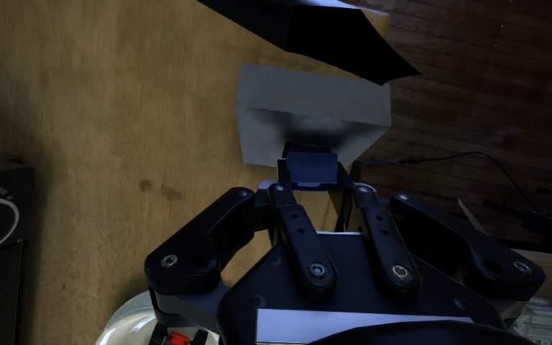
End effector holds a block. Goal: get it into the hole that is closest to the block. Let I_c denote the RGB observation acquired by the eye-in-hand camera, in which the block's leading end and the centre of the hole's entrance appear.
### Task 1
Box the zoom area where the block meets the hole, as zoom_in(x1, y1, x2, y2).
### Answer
zoom_in(260, 80, 380, 200)
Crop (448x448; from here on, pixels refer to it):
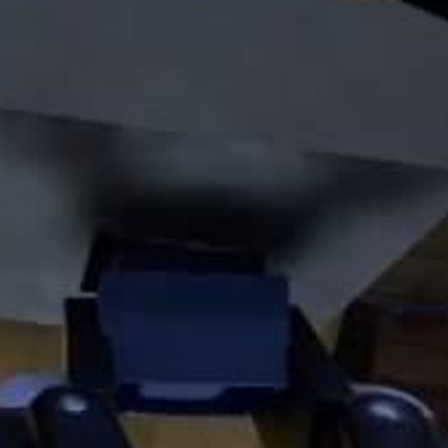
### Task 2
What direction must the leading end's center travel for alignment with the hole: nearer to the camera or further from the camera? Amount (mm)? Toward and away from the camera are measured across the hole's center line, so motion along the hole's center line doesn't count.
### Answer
Further, 15 mm
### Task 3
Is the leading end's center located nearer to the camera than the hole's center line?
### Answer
Yes
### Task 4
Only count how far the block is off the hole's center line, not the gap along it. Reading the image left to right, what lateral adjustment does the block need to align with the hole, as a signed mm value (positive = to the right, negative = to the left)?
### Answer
-3 mm
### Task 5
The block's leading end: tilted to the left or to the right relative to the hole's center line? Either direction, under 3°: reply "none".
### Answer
Left
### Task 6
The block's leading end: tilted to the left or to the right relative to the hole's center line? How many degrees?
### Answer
Left, 4°
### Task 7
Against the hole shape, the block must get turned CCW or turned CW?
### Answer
CW
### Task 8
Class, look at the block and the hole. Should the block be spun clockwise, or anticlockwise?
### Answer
clockwise
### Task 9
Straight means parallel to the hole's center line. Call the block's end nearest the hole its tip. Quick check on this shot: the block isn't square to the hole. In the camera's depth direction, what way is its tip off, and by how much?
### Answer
Toward the camera, 4°
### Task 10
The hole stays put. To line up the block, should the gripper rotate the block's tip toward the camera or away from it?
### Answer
Rotate the tip 4° away from the camera.
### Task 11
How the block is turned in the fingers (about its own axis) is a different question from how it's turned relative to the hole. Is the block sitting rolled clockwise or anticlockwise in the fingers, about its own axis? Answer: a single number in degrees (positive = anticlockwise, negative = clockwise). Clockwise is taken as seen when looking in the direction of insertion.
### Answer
2
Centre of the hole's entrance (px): (166, 272)
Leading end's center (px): (181, 274)
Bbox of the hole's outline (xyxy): [79, 228, 269, 310]
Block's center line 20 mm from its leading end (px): (182, 380)
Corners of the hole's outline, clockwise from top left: (95, 228), (269, 251), (225, 310), (79, 291)
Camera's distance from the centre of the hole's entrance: 18.8 cm
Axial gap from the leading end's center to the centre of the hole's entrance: 7 mm
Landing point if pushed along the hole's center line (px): (183, 242)
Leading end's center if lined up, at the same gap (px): (164, 302)
